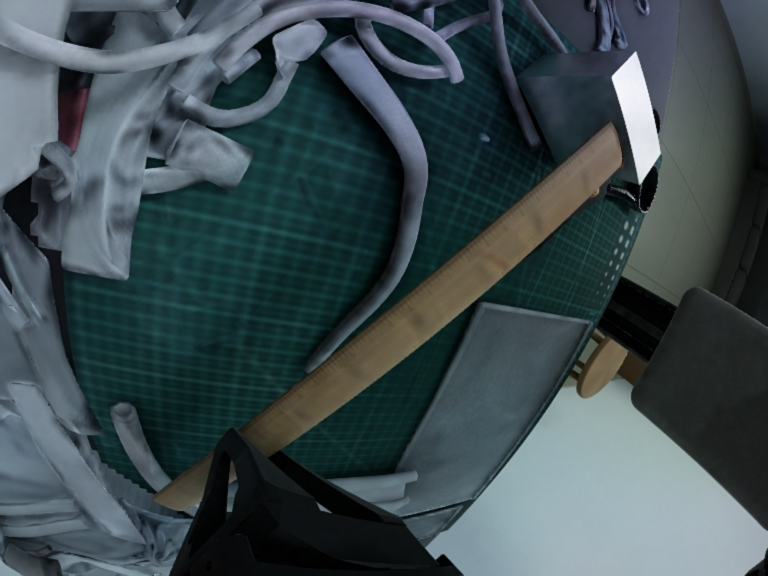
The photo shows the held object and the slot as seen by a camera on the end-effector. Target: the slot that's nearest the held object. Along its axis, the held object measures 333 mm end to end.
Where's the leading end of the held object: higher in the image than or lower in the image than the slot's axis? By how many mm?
Higher, 0.8 mm
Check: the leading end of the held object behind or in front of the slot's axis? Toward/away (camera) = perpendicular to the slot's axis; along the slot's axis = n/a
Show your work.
Leading end at (617, 144), slot at (618, 145)
Gap along the axis ≈ 10.1 mm
Pushed straight in, it lands at (625, 134)
Its miss has a component of 13.6 px toward the viewer
Scale that way ≈ 1.19 px/mm
Offset = 13.6 / 1.19 = 11.4 mm
Answer: In front
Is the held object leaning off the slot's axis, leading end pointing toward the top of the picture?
No
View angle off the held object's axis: 48°
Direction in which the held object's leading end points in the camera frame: [0.77, -0.64, -0.08]
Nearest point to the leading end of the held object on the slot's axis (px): (610, 155)
